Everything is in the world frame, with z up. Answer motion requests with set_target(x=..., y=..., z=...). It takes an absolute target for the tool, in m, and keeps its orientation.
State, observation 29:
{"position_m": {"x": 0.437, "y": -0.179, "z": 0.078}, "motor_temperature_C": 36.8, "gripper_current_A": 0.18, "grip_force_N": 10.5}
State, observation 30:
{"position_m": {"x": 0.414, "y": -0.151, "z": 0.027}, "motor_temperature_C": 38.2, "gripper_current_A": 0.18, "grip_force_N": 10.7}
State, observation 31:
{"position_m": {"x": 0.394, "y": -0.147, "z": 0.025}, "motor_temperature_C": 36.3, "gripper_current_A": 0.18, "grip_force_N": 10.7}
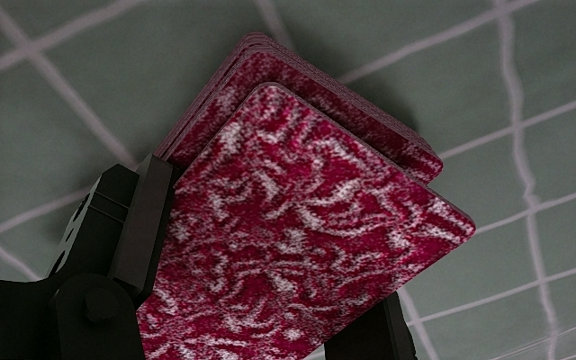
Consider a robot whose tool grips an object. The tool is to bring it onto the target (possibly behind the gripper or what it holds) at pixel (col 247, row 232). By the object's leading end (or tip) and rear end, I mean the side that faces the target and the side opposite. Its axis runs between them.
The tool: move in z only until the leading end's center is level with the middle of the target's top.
set_target(x=0.394, y=-0.147, z=0.012)
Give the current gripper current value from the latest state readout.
0.18 A
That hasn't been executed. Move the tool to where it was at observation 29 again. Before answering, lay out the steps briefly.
Now at {"x": 0.394, "y": -0.147, "z": 0.025}
Move by {"x": 0.043, "y": -0.032, "z": 0.053}
x: 0.394 + 0.043 = 0.437
y: -0.147 - 0.032 = -0.179
z: 0.025 + 0.053 = 0.078
So: set_target(x=0.437, y=-0.179, z=0.078)
